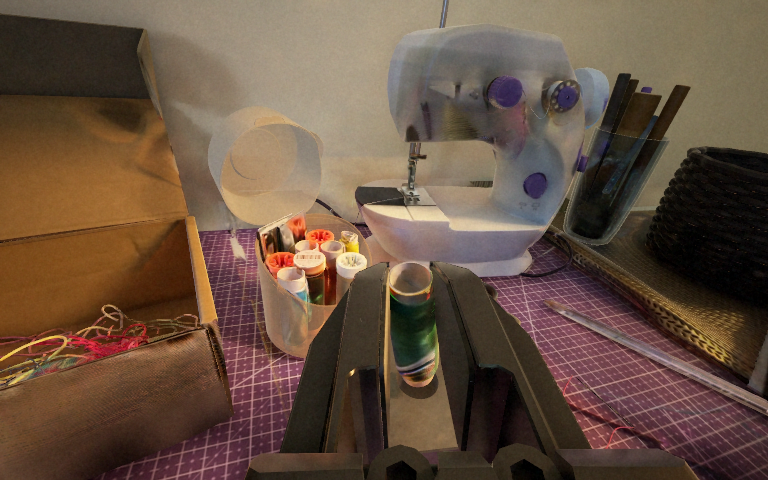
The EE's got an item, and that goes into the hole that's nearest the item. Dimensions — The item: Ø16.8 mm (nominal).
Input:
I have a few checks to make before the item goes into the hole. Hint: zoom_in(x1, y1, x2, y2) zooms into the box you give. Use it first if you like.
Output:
zoom_in(320, 250, 540, 470)
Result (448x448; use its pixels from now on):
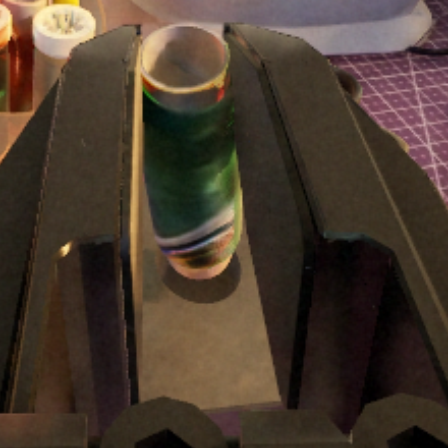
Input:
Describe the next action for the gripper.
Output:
Tilt the item's tail end 8° to the right and 14° away from the viewer, pivoting on its lower end. Shift the item 0.7 mm to the right and 4.3 mm away from the viewer. Then guide it straight in.
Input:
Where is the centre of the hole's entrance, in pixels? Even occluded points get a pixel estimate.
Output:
[198, 263]
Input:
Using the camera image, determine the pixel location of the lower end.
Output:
[198, 246]
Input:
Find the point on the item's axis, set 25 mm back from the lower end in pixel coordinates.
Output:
[192, 176]
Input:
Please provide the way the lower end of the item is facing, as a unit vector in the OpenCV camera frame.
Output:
[0.11, 0.75, 0.65]
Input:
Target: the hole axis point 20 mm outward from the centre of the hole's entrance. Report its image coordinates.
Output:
[212, 197]
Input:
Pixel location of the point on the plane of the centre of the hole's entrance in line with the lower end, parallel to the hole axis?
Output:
[191, 280]
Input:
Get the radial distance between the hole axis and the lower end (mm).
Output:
4.4
